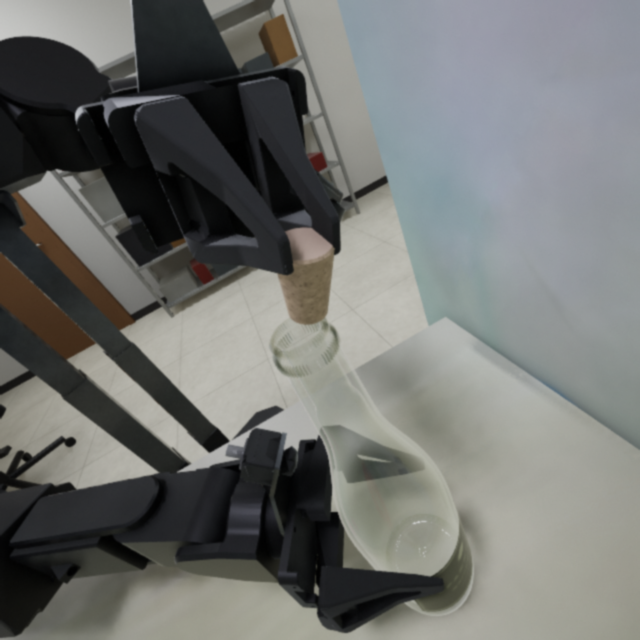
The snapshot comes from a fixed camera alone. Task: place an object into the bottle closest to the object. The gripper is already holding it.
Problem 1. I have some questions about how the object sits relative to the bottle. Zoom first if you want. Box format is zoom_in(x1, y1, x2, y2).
zoom_in(220, 230, 380, 390)
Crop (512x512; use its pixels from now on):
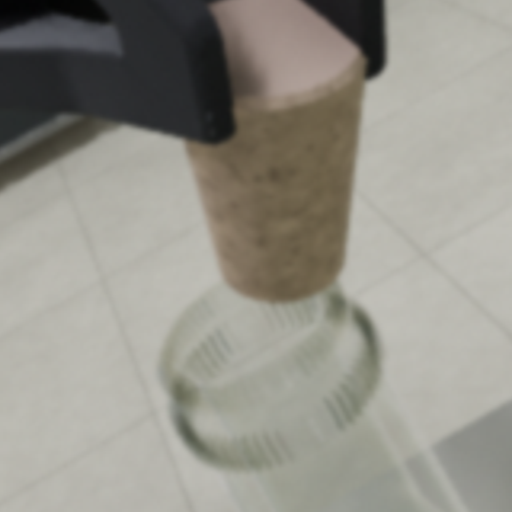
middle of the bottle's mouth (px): (244, 321)
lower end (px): (281, 261)
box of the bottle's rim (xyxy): [171, 269, 318, 379]
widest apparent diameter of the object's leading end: 128 px
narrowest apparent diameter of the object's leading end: 88 px
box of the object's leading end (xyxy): [218, 219, 345, 307]
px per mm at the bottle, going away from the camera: 3.9
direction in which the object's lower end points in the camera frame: [0.03, 0.70, 0.71]
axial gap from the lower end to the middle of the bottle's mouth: 6.5 mm
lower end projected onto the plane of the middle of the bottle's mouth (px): (301, 298)
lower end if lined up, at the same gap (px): (223, 285)
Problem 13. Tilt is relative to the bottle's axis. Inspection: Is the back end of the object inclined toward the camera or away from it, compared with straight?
The back end is inclined 16° toward the camera.
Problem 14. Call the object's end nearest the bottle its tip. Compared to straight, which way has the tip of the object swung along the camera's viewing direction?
Away from the camera
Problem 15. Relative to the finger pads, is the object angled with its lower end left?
yes
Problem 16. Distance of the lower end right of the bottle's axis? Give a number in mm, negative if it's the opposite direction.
8.3
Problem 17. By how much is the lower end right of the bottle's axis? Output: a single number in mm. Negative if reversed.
8.3
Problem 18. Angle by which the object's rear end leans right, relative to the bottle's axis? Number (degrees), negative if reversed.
16
